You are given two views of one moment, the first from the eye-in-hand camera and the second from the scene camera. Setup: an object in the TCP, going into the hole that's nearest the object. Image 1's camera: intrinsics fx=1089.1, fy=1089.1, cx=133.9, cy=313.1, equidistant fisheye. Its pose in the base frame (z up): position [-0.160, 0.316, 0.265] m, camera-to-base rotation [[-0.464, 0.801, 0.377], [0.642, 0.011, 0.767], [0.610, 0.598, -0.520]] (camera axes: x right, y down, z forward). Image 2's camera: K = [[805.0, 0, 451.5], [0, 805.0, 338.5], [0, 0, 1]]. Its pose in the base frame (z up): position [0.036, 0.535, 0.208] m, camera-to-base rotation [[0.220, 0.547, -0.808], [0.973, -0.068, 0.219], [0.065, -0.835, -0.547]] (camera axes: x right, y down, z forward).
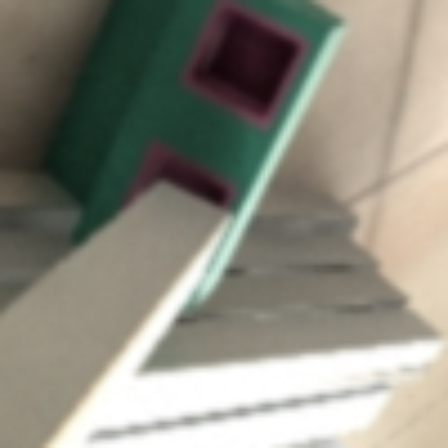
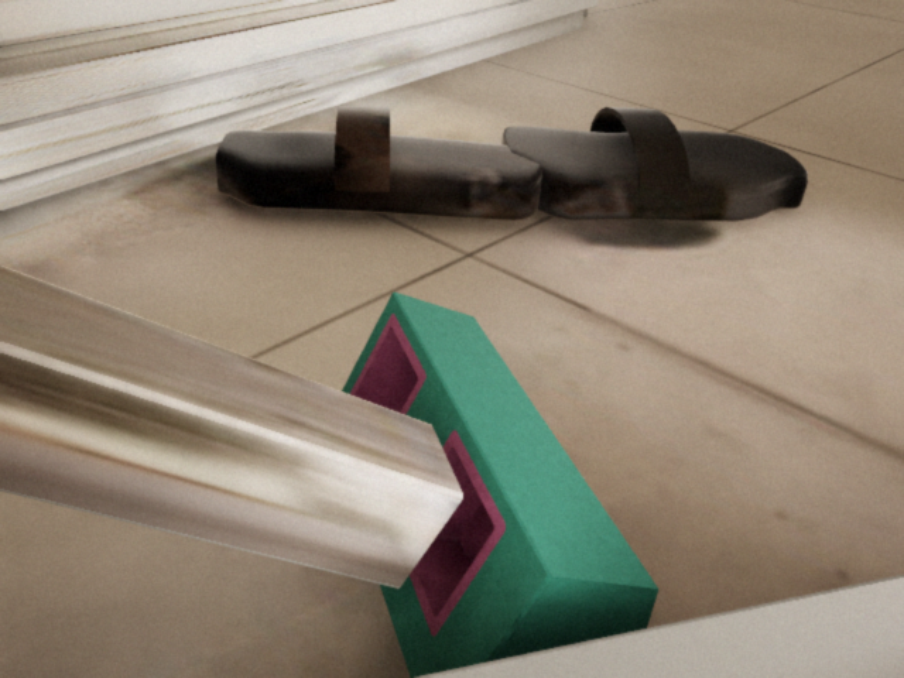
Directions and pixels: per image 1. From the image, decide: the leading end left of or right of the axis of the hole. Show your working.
Leading end at [180, 230], hole at [176, 204]
Gap along the axis ≈ 10.8 mm
Pushed straight in, it lands at [192, 220]
Its miss has a component of 17.0 px right
Scale that way ≈ 3.28 px/mm
Offset = 17.0 / 3.28 = 5.2 mm
Answer: right
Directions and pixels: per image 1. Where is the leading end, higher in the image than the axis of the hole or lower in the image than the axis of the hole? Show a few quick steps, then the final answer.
Leading end at [180, 230], hole at [176, 204]
Gap along the axis ≈ 10.8 mm
Pushed straight in, it lands at [192, 220]
Its miss has a component of 14.3 px down in the image
Scale that way ≈ 3.32 px/mm
Offset = 14.3 / 3.32 = 4.3 mm
Answer: lower
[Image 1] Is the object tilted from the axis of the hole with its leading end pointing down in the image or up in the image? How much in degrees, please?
2° down
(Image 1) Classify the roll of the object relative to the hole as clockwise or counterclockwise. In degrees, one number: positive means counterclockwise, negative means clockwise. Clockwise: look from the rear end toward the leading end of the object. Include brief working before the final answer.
Across its leading end, its midline runs from [144, 212] to [216, 248]
Matched to the hole, that would run from [145, 211] to [216, 249]
So it's rolled about 2° counterclockwise
Answer: 2
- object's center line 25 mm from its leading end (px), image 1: [160, 252]
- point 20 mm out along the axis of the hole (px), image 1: [152, 221]
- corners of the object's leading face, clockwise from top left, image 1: [160, 178], [232, 213], [200, 281], [130, 246]
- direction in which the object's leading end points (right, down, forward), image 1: [0.25, -0.31, 0.92]
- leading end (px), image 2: [414, 503]
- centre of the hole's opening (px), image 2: [444, 529]
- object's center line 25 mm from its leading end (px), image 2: [294, 466]
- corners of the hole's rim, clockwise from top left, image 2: [452, 445], [495, 527], [435, 619], [401, 530]
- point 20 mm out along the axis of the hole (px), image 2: [354, 516]
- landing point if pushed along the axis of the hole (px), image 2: [462, 511]
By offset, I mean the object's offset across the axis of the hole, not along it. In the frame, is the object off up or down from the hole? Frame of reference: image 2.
up
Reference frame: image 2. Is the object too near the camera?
Yes
